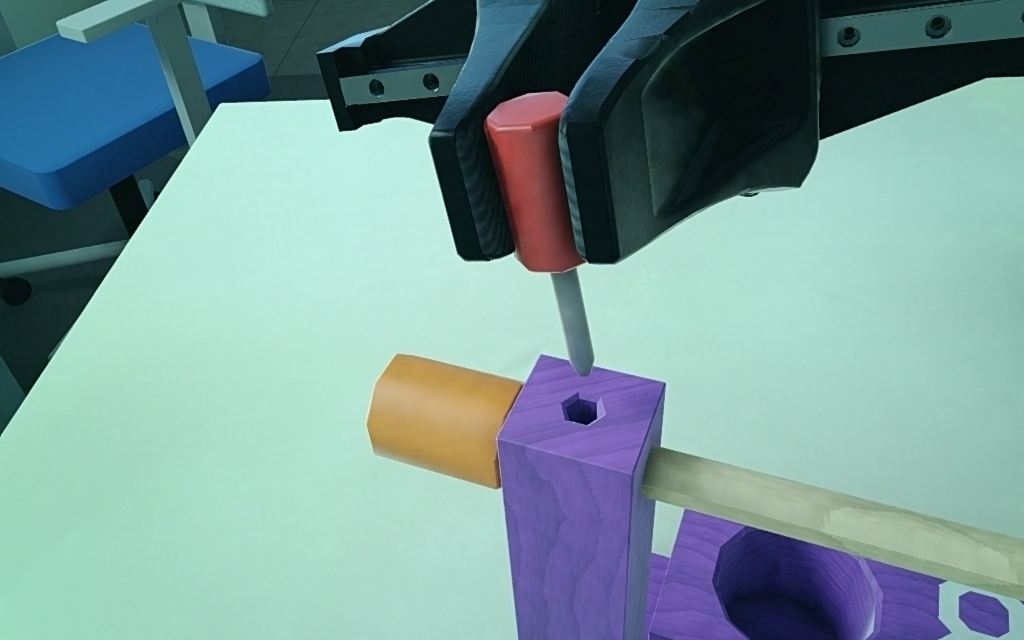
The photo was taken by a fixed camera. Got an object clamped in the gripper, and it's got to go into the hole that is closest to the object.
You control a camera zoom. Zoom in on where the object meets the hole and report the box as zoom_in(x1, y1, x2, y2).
zoom_in(510, 150, 780, 420)
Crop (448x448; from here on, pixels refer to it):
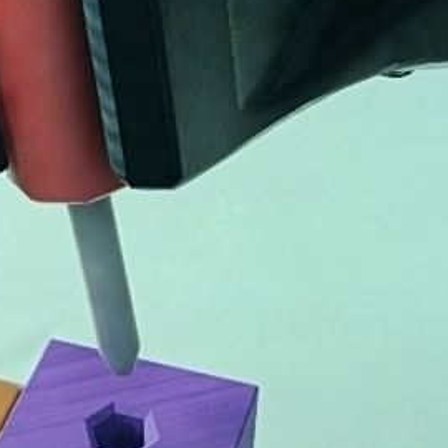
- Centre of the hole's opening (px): (121, 429)
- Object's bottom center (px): (124, 371)
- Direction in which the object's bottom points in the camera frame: [0.21, 0.81, 0.54]
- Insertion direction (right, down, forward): [0.06, 0.75, 0.66]
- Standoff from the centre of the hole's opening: 6.1 mm
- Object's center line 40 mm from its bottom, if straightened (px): (123, 35)
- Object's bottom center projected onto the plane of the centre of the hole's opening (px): (124, 412)

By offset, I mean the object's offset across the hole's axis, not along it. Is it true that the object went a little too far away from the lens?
Yes

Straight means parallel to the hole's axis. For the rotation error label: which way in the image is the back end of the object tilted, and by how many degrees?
Left, 9.3°

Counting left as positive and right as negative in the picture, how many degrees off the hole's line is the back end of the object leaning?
9.3°

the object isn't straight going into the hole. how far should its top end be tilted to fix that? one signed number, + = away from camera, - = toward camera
-6.9°

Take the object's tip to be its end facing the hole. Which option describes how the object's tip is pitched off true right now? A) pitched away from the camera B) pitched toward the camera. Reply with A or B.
B
